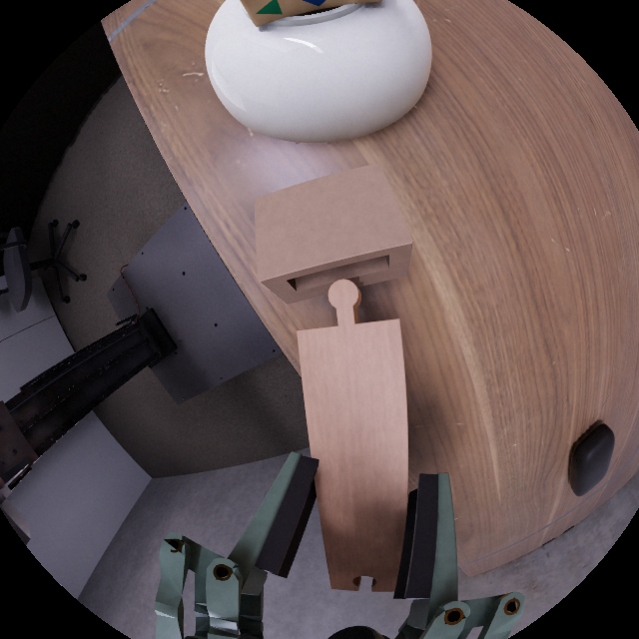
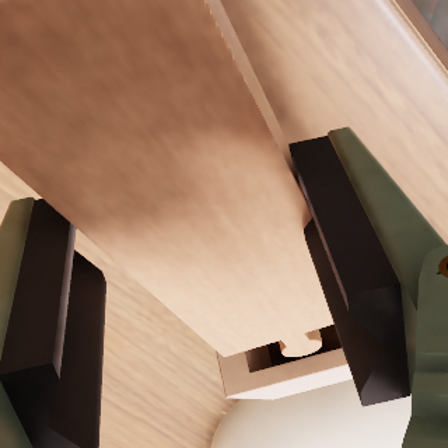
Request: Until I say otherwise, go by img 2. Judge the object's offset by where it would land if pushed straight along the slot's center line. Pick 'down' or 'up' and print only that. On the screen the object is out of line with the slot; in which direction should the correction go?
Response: up
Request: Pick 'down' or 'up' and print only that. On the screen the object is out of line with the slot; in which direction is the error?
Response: down
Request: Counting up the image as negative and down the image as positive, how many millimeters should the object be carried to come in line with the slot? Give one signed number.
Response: -2 mm
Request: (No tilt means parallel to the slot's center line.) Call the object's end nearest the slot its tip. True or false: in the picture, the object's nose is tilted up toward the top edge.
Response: False
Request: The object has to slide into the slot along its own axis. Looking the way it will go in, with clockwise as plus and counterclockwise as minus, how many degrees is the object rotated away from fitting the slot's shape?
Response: -3°
